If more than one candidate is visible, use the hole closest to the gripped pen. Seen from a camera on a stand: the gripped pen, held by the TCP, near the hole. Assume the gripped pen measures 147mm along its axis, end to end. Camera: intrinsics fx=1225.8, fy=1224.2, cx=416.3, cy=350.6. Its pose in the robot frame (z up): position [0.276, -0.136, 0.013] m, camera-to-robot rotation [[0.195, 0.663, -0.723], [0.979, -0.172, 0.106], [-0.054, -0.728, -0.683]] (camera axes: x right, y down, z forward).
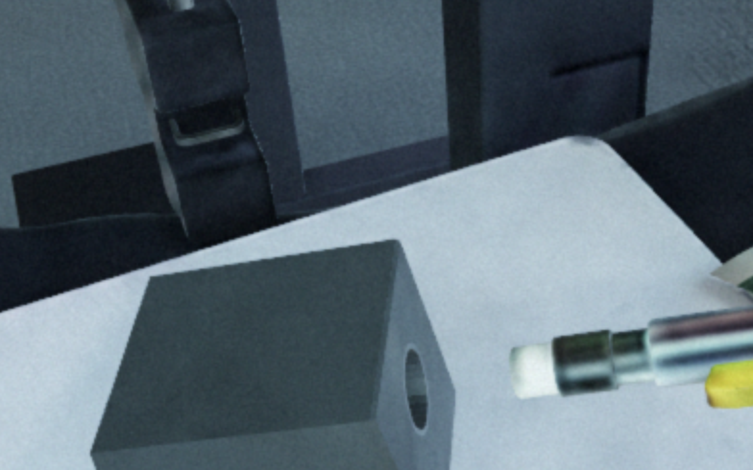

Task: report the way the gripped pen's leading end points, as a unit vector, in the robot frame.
[-0.28, -0.94, -0.22]
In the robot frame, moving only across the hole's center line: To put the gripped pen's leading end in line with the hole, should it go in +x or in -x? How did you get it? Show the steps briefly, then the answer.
Move down in the image ≈ 0.5 mm, along [0.70, -0.05, -0.71]
Move away from the camera ≈ 1.8 mm, along [-0.65, 0.35, -0.67]
x: 0.5 × 0.7 + 1.8 × -0.65 = -0.8 mm
Final answer: -x
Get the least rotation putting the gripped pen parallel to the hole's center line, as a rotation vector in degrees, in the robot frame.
[-1, 0, 0]
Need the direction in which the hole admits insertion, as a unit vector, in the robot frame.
[-0.28, -0.94, -0.21]
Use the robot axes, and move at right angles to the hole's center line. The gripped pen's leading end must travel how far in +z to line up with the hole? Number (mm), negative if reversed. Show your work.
Move down in the image ≈ 0.5 mm, along [0.70, -0.05, -0.71]
Move away from the camera ≈ 1.8 mm, along [-0.65, 0.35, -0.67]
z: 0.5 × -0.71 + 1.8 × -0.67 = -1.6 mm
Final answer: -1.6
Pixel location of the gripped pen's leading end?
(513, 373)
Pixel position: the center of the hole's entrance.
(416, 389)
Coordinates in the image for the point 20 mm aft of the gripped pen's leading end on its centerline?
(684, 350)
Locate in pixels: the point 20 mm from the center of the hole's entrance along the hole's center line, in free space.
(578, 369)
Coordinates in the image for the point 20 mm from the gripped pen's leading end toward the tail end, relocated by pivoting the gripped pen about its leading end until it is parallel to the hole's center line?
(684, 352)
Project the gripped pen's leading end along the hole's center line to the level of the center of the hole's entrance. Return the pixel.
(412, 385)
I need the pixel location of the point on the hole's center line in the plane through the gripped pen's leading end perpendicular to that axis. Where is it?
(516, 377)
